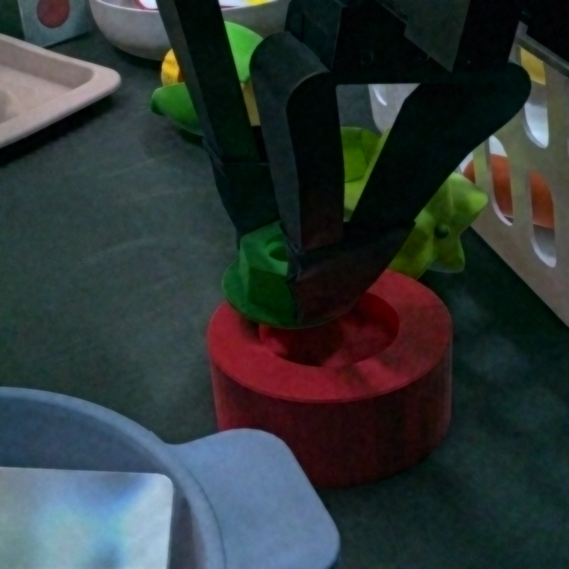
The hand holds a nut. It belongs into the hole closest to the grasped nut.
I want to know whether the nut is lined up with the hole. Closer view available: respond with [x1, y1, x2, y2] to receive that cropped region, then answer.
[160, 130, 500, 470]
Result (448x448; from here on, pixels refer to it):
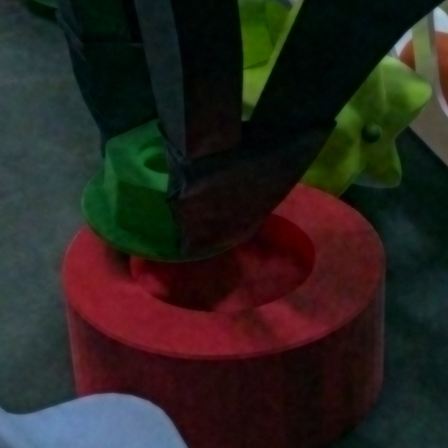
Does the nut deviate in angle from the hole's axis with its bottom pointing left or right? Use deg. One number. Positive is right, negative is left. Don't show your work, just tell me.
-6
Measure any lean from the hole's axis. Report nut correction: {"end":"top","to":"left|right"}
{"end":"top","to":"left"}
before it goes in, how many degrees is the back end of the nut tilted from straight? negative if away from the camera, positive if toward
+5°
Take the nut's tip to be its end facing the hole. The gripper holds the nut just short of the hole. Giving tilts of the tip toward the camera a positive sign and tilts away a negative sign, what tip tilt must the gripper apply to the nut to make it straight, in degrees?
+5°
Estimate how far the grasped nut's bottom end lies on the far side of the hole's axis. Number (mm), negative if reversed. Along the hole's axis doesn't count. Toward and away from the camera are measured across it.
10.8
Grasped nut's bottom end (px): (168, 209)
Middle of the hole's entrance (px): (222, 256)
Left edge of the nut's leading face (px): (81, 207)
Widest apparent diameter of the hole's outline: 185 px
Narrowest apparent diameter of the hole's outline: 104 px
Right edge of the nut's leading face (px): (255, 211)
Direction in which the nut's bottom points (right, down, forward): [-0.05, 0.80, 0.59]
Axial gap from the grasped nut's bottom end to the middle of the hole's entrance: 4.6 mm
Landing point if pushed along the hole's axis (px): (170, 229)
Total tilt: 8°
